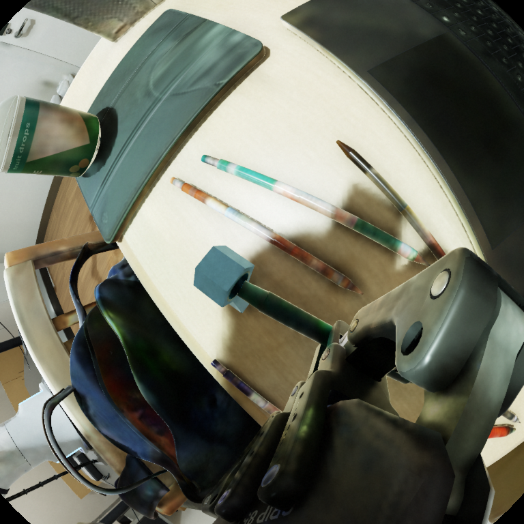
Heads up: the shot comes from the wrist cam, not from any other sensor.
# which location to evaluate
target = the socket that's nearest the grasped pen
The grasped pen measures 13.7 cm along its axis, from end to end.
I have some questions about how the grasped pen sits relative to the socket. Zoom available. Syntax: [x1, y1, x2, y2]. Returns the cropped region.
[210, 230, 340, 360]
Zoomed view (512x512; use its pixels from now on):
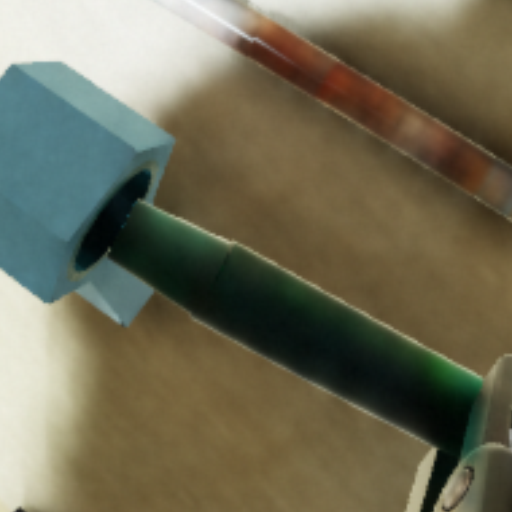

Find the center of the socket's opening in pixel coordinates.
(113, 221)

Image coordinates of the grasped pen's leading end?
(120, 227)

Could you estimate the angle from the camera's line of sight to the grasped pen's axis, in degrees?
90

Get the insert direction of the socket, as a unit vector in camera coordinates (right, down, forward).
[-0.81, -0.54, 0.21]

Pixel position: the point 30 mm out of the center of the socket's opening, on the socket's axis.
(298, 350)

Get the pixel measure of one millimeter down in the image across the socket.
7.4

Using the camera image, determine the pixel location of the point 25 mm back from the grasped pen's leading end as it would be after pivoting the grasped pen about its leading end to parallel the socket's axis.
(277, 336)

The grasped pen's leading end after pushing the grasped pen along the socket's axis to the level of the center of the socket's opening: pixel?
(110, 219)

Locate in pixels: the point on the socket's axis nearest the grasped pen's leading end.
(124, 228)

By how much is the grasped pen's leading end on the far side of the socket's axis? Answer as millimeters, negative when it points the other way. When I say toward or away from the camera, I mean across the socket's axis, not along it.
-2.1

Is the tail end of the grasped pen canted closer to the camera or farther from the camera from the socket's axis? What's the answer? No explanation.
farther

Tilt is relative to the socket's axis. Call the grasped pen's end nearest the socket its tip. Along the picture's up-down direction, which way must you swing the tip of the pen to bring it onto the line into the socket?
Upward

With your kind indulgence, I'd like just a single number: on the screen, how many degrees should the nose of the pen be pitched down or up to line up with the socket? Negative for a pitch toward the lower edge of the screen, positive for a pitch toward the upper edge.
+6°

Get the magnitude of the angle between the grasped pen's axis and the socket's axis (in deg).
14
